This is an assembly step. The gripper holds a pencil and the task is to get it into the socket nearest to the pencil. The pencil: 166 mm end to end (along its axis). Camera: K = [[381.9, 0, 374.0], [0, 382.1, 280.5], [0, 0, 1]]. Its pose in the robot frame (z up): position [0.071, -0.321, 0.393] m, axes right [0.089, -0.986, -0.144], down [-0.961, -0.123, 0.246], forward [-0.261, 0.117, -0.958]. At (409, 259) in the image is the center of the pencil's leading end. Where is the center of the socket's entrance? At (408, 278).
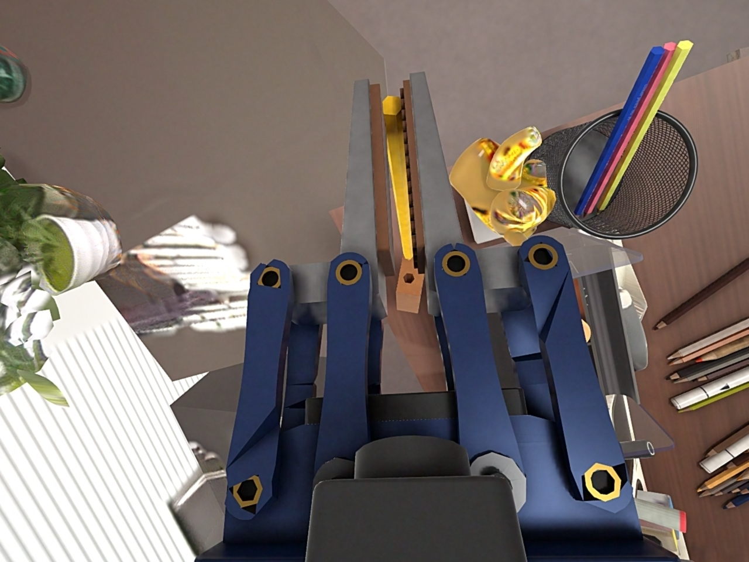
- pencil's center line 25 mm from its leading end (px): (408, 248)
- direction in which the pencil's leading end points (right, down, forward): [0.12, 0.23, 0.97]
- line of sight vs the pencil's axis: 17 degrees
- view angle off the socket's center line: 20 degrees
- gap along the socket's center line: 31.1 mm
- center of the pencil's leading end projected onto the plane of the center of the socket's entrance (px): (408, 274)
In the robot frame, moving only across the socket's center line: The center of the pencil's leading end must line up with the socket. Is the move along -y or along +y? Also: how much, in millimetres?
0.5 mm -y
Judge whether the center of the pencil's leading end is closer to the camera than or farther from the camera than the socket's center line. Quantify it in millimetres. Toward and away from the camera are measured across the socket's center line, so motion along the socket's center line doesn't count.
3.3 mm farther
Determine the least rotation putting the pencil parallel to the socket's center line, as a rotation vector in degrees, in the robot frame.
[2, 7, -1]
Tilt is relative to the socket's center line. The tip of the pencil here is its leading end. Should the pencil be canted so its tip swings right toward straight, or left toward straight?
Left
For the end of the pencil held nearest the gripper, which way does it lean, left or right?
left
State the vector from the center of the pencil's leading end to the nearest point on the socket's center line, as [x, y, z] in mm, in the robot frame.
[-2.7, -0.5, 1.8]
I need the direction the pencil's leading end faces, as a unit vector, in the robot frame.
[-0.46, -0.03, -0.89]
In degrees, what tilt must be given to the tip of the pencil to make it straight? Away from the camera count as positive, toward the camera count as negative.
-6°
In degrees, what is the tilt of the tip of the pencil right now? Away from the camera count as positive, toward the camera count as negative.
+6°
